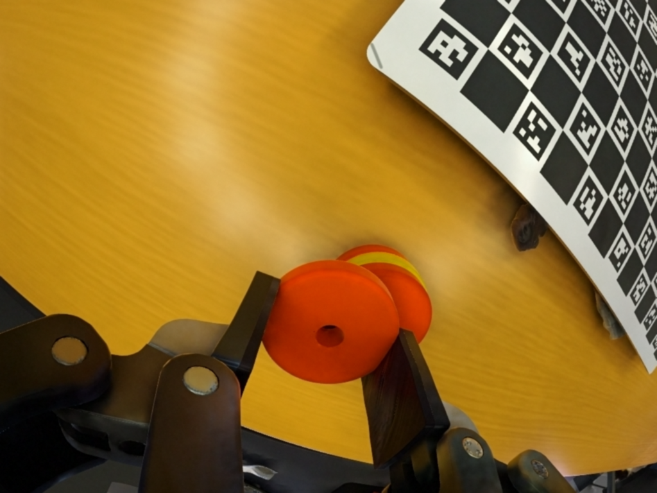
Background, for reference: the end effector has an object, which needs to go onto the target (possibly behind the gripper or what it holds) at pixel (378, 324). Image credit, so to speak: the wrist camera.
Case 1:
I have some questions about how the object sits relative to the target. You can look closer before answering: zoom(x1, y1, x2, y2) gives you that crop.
zoom(120, 90, 510, 480)
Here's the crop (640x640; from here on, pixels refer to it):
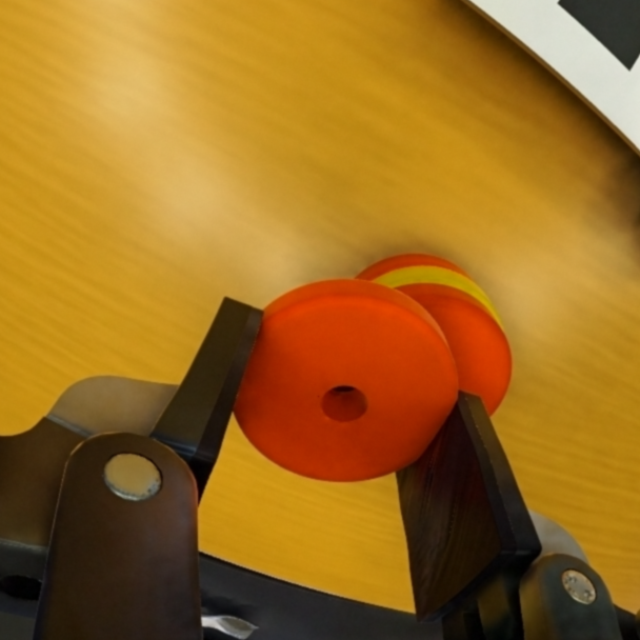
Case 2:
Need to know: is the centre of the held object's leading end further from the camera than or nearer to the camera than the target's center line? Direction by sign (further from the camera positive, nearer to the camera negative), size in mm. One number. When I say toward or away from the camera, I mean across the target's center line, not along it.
-10.5
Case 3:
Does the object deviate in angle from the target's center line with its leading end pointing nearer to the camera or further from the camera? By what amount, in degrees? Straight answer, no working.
Further, 0.7°
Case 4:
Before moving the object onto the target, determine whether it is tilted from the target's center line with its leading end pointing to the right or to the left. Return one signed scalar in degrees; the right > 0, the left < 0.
-0.3
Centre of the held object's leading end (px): (343, 374)
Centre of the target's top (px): (423, 384)
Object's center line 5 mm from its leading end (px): (343, 390)
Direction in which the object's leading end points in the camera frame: [-0.01, -0.34, 0.94]
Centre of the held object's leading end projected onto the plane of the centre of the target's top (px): (343, 351)
